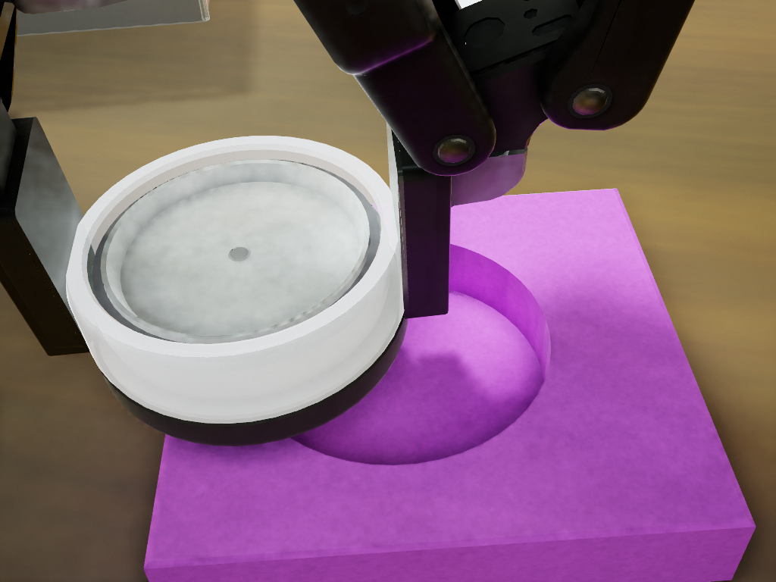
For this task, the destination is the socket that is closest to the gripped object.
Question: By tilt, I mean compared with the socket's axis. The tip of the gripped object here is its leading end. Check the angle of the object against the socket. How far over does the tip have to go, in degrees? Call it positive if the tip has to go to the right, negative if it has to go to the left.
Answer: -2°

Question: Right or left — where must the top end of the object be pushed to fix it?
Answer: It must be pushed to the right.

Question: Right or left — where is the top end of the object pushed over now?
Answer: It is pushed over to the left.

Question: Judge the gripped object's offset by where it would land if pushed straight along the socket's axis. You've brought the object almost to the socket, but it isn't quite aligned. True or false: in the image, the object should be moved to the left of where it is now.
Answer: False
